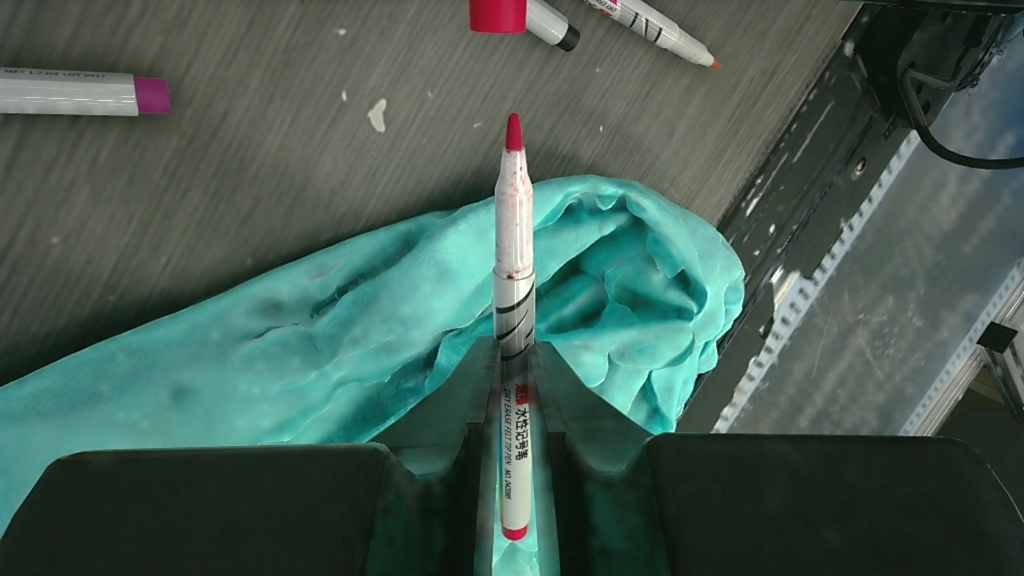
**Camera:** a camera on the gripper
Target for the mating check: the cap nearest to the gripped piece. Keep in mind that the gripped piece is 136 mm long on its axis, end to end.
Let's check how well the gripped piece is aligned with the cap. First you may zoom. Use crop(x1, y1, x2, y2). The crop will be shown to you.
crop(350, 0, 650, 300)
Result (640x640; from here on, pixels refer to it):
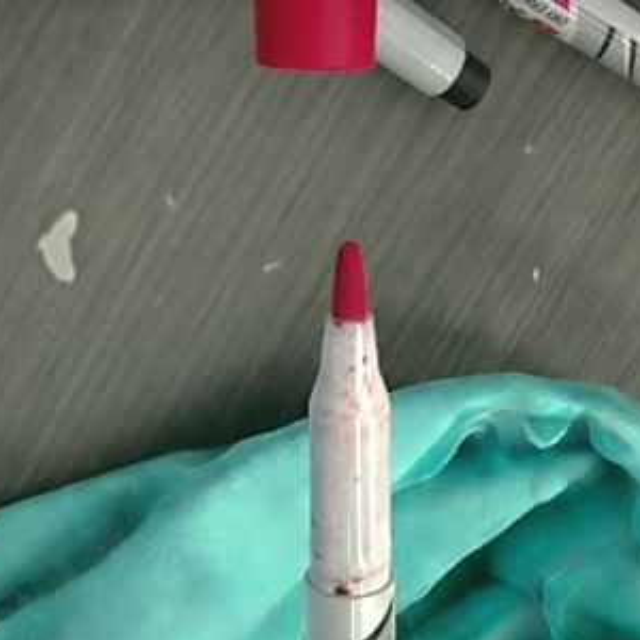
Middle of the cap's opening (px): (315, 65)
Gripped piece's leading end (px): (349, 241)
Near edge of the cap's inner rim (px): (314, 69)
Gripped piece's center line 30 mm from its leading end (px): (349, 525)
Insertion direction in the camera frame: [0.02, -0.88, -0.48]
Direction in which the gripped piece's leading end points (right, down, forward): [0.00, -0.84, -0.54]
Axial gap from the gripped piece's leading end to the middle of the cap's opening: 1.45 cm
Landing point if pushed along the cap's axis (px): (352, 70)
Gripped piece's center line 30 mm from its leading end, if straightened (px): (344, 535)

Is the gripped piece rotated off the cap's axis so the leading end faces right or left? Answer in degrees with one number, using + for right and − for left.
-1

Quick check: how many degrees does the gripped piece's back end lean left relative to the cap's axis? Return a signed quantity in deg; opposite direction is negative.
-1

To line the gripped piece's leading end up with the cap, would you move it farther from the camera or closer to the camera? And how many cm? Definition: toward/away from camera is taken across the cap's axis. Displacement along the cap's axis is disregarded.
Can't tell exactly from this view: probably between 0.40 cm closer and 0.60 cm farther. I'd look again from closer, or from another side.

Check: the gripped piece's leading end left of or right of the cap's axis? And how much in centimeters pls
Right, 0.33 cm

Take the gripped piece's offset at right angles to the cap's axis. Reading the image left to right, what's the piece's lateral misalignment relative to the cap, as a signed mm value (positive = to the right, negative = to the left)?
+3.3 mm

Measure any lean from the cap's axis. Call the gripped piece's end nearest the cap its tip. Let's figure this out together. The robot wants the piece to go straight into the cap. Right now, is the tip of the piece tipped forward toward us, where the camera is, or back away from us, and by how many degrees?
Forward toward us, 4 degrees.

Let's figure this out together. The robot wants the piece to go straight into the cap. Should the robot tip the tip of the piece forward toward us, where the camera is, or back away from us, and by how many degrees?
Back away from us, 4 degrees.
